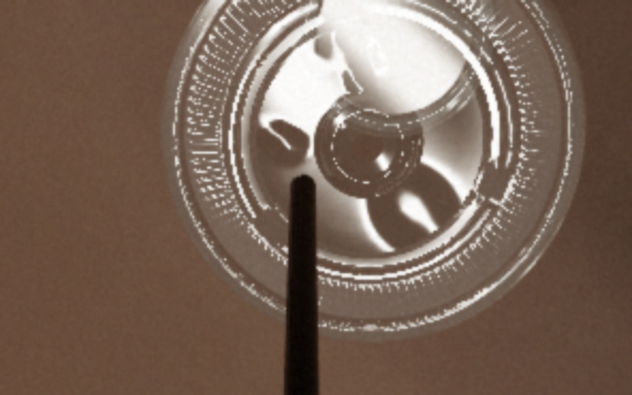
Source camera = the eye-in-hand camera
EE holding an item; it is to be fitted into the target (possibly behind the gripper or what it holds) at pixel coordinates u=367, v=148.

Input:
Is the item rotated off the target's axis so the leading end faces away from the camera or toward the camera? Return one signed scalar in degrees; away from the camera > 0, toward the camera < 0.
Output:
-2
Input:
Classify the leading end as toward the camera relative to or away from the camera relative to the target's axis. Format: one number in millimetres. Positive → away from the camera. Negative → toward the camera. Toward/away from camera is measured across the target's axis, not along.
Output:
5.2
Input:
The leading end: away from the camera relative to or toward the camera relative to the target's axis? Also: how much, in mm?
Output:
5.2 mm away
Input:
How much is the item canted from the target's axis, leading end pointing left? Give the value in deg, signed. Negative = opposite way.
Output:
7
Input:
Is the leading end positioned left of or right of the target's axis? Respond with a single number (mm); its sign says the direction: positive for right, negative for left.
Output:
-11.6
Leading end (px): (302, 186)
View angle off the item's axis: 20°
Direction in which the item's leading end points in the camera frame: [0.04, -0.57, 0.82]
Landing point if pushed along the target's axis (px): (314, 154)
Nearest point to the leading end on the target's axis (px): (360, 179)
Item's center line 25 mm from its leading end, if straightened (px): (289, 222)
